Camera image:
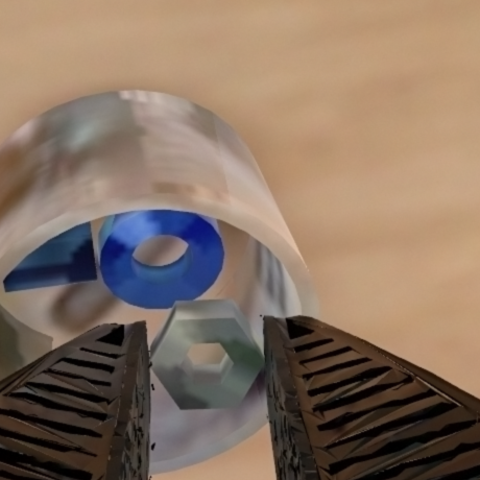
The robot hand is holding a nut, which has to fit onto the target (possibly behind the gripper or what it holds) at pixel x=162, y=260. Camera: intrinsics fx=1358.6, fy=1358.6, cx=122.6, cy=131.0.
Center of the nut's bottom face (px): (206, 344)
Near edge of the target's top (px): (152, 209)
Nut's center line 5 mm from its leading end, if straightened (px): (212, 373)
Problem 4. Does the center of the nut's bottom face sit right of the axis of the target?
Yes
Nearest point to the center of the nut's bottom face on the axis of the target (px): (177, 350)
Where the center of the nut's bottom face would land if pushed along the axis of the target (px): (188, 255)
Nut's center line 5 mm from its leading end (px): (207, 364)
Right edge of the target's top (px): (224, 249)
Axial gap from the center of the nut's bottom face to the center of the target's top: 17.2 mm
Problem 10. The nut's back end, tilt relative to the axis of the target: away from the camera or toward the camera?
Toward
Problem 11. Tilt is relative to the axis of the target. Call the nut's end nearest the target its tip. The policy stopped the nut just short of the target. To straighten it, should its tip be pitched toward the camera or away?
Its tip should be pitched toward the camera.
